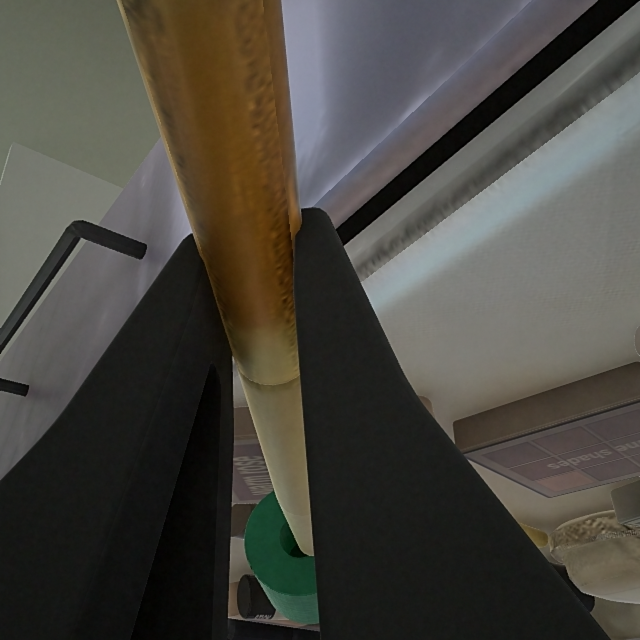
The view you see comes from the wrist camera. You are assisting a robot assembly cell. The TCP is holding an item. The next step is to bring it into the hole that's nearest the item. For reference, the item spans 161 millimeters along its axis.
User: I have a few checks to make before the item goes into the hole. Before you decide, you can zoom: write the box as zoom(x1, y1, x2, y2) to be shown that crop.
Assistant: zoom(230, 440, 430, 640)
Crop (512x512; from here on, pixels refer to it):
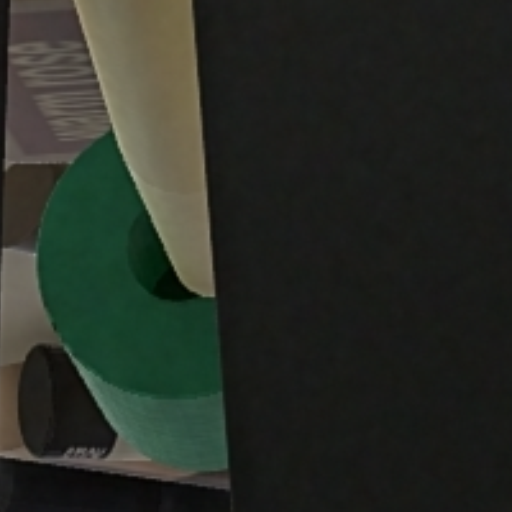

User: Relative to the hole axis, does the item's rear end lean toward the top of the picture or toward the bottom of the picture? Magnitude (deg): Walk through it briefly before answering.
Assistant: Leading end at (213, 260)
30 mm back along its center line: (181, 134)
If it were straight, that would be at (191, 156)
The difference has a component of 22.4 px toward the top of the picture
At about 12.94 px/mm, that's 22.4 / 12.94 = 1.7 mm
Its rear end leans asin(1.7 / 30) = 3° that way, so its leading end points toward the bottom of the picture
So: up, 3°

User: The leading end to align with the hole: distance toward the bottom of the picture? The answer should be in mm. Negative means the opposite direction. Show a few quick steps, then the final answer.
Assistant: Leading end at (213, 260), hole at (177, 247)
Gap along the axis ≈ 18.2 mm
Pushed straight in, it lands at (224, 308)
Its miss has a component of 61.9 px toward the bottom of the picture
Scale that way ≈ 10.23 px/mm
Offset = 61.9 / 10.23 = 6.1 mm
So: -6.1

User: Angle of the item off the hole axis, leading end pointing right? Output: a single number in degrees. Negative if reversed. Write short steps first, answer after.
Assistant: Leading end at (213, 260)
30 mm back along its center line: (181, 134)
If it were straight, that would be at (191, 156)
The difference has a component of 9.9 px left
At about 13.13 px/mm, that's 9.9 / 13.13 = 0.8 mm
Its rear end leans asin(0.8 / 30) = 2° that way, so its leading end points right
So: 2
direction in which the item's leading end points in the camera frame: [0.07, 0.59, 0.81]
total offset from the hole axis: 7.7 mm
